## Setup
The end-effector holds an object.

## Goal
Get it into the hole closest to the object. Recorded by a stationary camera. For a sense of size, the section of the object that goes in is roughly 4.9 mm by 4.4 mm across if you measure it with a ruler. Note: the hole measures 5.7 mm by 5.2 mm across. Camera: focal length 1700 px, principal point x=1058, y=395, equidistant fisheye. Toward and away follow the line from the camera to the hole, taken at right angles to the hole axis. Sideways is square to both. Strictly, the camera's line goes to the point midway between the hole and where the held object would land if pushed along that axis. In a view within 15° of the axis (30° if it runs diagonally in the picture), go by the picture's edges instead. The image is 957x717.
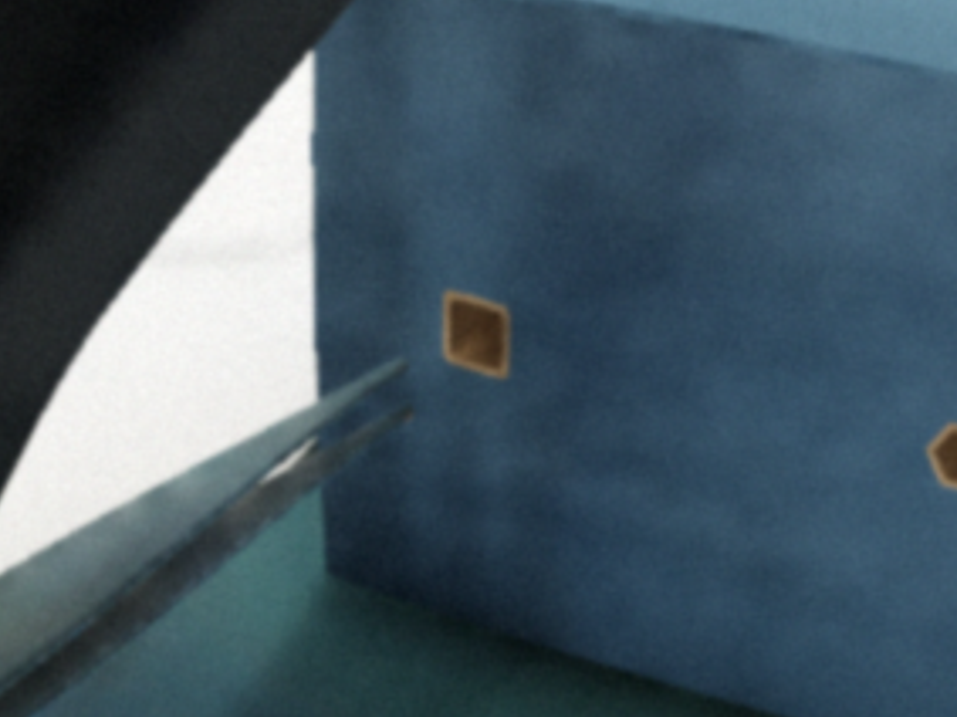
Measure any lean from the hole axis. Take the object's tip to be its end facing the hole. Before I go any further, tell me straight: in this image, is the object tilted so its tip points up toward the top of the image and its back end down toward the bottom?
No
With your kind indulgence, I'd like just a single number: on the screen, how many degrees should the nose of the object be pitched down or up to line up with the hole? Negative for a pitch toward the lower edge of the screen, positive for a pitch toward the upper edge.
+4°
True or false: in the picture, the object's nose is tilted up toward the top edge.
False
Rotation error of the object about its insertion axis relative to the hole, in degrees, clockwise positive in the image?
-9
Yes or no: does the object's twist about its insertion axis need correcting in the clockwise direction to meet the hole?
Yes
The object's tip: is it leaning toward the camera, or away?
away
